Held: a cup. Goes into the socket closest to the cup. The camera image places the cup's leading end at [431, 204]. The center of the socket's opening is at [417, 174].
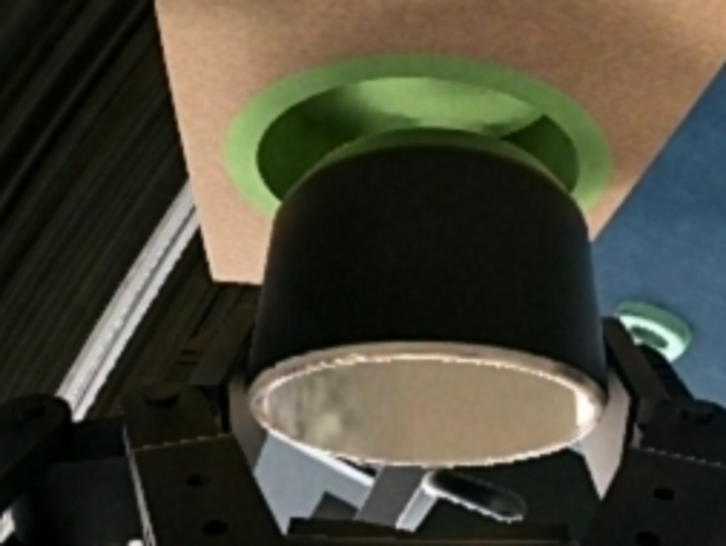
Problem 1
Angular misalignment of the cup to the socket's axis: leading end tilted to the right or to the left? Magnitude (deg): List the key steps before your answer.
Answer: Leading end at [431, 204]
30 mm back along its center line: [427, 355]
If it were straight, that would be at [425, 360]
The difference has a component of 1.7 px to the right
At about 5.89 px/mm, that's 1.7 / 5.89 = 0.3 mm
Its rear end leans asin(0.3 / 30) = 1° that way, so its leading end points to the left
Answer: 1 degree left

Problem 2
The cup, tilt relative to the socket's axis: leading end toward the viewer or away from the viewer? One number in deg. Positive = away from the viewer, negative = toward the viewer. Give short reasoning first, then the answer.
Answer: Leading end at [431, 204]
30 mm back along its center line: [427, 355]
If it were straight, that would be at [425, 360]
The difference has a component of 4.4 px toward the viewer
At about 1.78 px/mm, that's 4.4 / 1.78 = 2.5 mm
Its rear end leans asin(2.5 / 30) = 5° that way, so its leading end points away from the viewer
Answer: 5

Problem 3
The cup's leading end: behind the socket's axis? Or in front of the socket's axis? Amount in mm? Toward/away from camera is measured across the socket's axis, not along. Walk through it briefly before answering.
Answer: Leading end at [431, 204], socket at [417, 174]
Gap along the axis ≈ 6.6 mm
Pushed straight in, it lands at [431, 173]
Its miss has a component of 1.5 px toward the viewer
Scale that way ≈ 2.66 px/mm
Offset = 1.5 / 2.66 = 0.6 mm
Answer: 0.6 mm in front

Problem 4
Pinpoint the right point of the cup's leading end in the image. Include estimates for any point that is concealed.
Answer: [561, 209]

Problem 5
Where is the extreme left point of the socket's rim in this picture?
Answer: [257, 170]

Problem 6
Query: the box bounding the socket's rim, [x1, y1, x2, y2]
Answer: [256, 78, 579, 243]

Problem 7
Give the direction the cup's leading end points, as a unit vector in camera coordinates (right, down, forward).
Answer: [0.03, -0.90, 0.43]

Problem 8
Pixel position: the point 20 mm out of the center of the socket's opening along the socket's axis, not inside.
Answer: [413, 271]

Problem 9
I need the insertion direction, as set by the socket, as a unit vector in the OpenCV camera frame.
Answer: [0.04, -0.94, 0.35]

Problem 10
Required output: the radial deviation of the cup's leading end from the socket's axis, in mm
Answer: 2.8
